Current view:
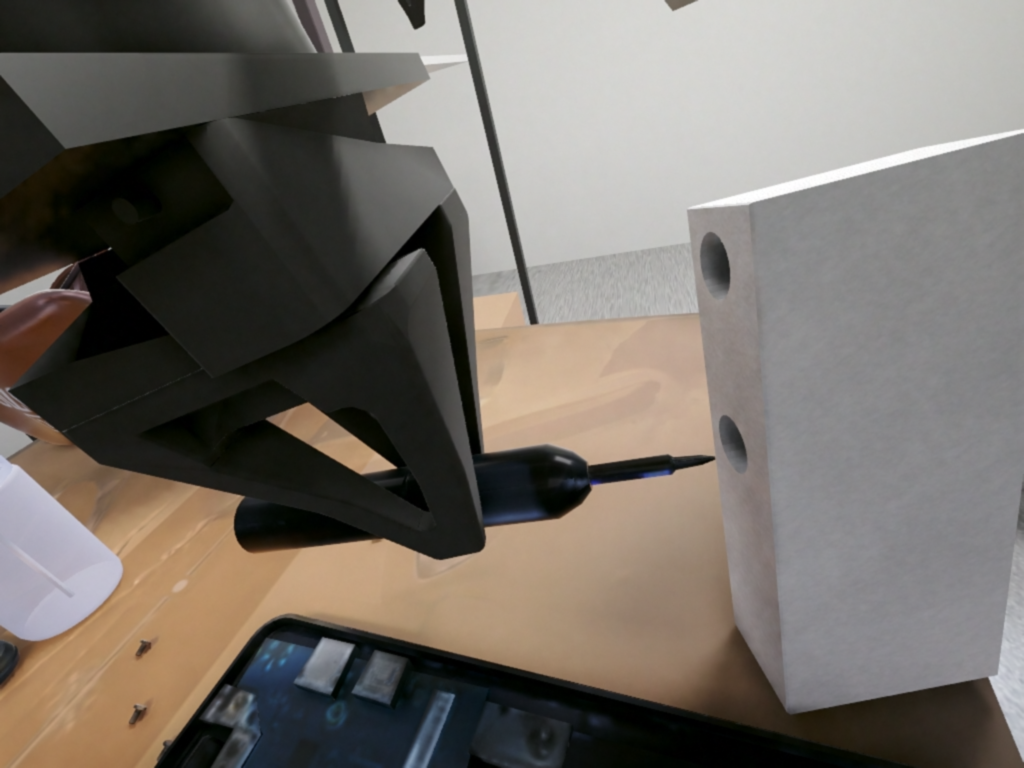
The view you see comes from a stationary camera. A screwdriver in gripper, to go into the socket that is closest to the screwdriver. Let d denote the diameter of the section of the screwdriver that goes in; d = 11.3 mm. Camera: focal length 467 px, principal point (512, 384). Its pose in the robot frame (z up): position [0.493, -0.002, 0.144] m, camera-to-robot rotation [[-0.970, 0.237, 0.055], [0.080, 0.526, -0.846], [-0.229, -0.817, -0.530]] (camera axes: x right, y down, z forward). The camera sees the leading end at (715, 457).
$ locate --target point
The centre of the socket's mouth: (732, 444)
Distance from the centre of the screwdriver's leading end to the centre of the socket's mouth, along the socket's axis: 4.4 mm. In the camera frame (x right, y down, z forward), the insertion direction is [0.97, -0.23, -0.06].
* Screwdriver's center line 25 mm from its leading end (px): (606, 473)
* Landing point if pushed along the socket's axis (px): (733, 453)
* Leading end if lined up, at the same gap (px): (713, 448)
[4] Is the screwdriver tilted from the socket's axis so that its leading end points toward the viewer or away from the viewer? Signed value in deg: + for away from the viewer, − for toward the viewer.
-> -10
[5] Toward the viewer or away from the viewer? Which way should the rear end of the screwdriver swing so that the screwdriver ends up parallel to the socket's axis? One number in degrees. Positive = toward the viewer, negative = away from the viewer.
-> +10
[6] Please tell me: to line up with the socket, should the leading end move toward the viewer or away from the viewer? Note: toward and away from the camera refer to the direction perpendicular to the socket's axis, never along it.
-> Toward
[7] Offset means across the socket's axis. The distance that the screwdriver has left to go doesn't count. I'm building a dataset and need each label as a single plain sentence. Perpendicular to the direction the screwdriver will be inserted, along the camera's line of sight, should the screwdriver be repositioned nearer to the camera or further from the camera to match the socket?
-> It should be repositioned nearer to the camera.
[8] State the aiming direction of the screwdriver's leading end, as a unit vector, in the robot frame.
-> [-0.98, 0.19, 0.06]
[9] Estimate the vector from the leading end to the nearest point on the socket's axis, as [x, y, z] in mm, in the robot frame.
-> [0.0, -0.8, 2.2]
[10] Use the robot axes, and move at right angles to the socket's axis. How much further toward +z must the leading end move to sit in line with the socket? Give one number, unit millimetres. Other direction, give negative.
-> +2.2
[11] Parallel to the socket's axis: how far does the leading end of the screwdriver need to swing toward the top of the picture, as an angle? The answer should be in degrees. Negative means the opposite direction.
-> +5
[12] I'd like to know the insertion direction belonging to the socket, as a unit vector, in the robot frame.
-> [-1.00, 0.01, 0.00]
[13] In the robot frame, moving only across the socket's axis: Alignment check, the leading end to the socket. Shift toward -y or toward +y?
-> -y
